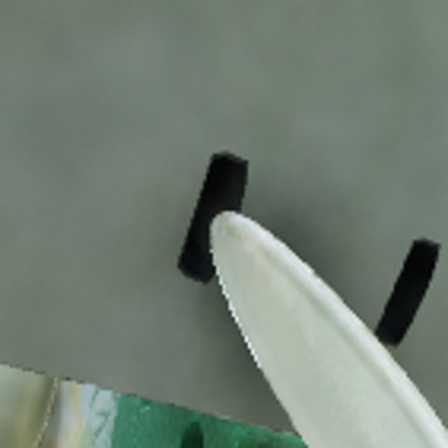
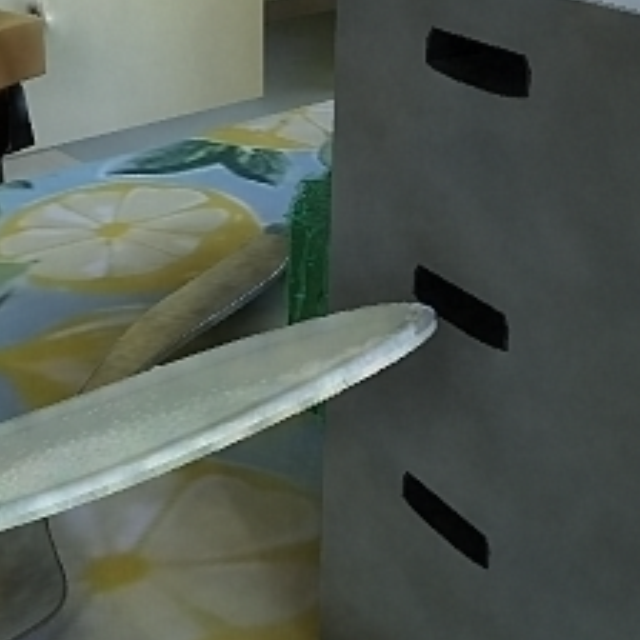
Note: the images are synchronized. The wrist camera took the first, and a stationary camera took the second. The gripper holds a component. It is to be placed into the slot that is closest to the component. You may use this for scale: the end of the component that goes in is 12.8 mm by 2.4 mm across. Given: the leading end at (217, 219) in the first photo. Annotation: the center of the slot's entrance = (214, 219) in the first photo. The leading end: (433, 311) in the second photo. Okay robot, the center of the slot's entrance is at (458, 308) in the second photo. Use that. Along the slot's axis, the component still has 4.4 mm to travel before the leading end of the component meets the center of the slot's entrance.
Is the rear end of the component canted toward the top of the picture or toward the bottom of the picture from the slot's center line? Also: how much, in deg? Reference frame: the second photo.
Down, 7°
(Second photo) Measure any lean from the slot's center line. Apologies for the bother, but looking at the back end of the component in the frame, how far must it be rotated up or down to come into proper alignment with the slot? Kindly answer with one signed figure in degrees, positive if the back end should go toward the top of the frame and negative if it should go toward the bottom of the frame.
+7°
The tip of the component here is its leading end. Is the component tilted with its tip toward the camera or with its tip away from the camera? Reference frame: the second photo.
It's tilted 18° with its tip toward the camera.
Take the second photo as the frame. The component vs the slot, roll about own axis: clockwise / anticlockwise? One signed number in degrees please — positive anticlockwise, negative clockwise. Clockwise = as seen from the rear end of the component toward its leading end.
-8
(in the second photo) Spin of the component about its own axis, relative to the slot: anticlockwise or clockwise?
Clockwise
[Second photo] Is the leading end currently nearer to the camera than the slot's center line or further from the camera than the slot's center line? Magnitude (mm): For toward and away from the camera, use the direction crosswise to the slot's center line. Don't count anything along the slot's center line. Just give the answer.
Nearer, 1.5 mm
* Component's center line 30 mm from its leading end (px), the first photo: (333, 385)
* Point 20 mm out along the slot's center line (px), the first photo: (257, 281)
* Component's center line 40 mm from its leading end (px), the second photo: (95, 443)
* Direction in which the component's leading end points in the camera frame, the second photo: [0.93, -0.35, 0.06]
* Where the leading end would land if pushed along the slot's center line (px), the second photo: (465, 303)
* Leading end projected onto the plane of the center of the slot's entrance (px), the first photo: (208, 207)
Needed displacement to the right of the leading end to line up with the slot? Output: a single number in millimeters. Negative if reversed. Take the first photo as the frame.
+0.3
